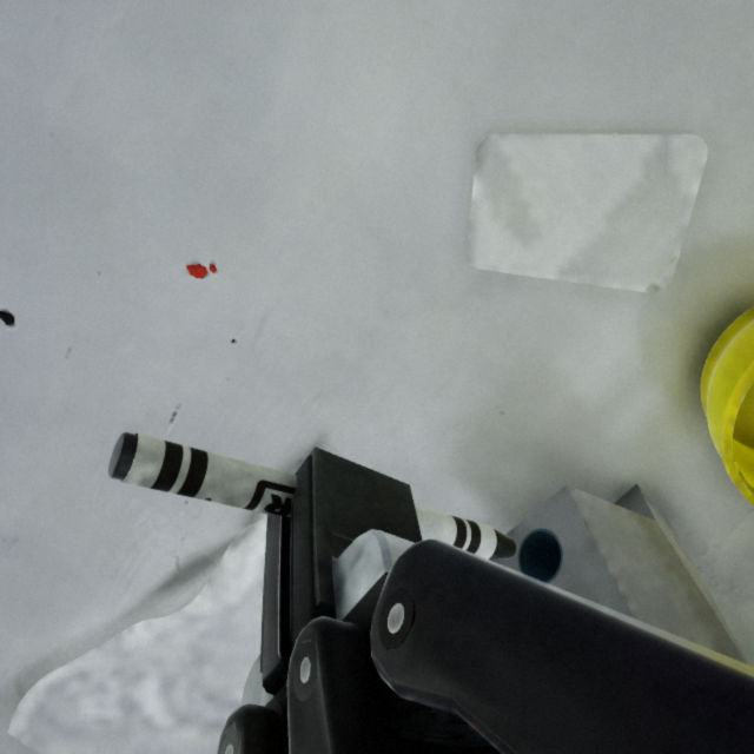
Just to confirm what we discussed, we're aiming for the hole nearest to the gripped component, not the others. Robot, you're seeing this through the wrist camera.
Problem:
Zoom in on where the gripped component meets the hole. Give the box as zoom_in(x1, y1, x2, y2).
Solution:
zoom_in(390, 480, 630, 720)
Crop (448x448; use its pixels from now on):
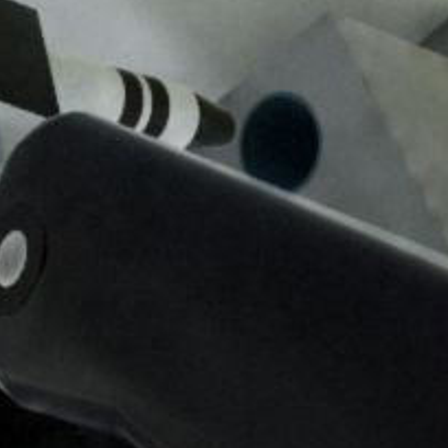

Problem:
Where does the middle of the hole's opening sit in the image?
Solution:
(278, 143)

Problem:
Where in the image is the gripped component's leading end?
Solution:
(225, 129)

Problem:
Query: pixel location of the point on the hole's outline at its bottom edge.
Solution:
(268, 192)

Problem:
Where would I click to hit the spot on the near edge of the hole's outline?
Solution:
(317, 155)

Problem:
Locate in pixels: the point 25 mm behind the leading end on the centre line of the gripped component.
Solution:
(71, 92)

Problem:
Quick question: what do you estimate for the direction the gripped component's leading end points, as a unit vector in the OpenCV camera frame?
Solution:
[0.80, 0.31, 0.51]

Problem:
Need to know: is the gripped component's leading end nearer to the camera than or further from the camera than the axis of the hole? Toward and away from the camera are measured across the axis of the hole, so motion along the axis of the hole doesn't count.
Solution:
Nearer

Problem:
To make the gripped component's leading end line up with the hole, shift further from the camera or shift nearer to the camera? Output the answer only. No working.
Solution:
Further

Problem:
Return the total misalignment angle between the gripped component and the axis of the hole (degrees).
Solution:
2°

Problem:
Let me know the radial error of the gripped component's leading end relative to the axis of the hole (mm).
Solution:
3 mm
